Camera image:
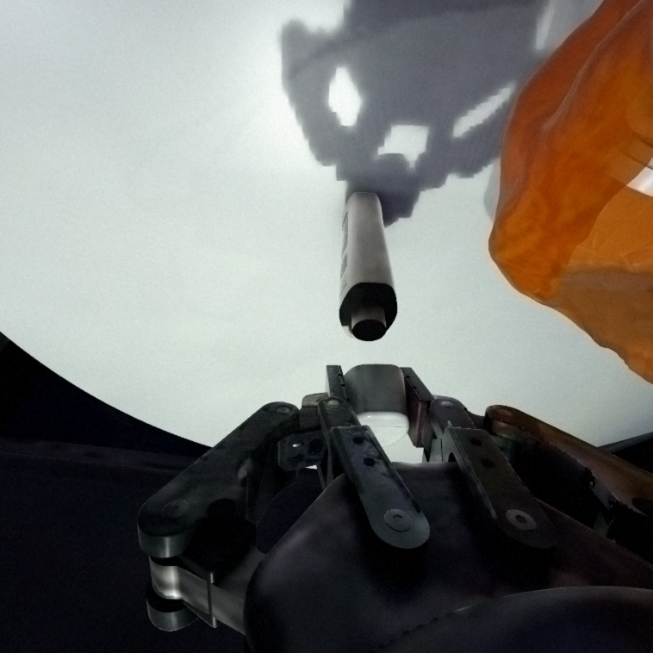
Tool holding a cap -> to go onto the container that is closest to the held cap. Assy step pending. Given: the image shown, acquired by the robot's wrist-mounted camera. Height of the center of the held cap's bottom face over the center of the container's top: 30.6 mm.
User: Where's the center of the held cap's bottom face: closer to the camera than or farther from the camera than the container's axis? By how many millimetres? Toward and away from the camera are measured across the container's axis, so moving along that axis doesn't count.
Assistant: Farther, 5.7 mm
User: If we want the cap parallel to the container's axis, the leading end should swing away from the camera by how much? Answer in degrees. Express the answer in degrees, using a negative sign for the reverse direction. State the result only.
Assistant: +6
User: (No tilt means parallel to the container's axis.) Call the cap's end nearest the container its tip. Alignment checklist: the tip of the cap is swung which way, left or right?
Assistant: left
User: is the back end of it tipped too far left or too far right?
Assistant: right
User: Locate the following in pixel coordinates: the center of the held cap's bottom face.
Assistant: (369, 386)
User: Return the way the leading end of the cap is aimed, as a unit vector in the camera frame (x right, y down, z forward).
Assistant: [-0.01, -0.82, 0.58]
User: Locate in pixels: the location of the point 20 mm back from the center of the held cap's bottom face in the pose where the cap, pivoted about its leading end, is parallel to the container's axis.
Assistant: (372, 425)
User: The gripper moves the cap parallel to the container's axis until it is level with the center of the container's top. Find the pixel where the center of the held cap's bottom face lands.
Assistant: (366, 337)
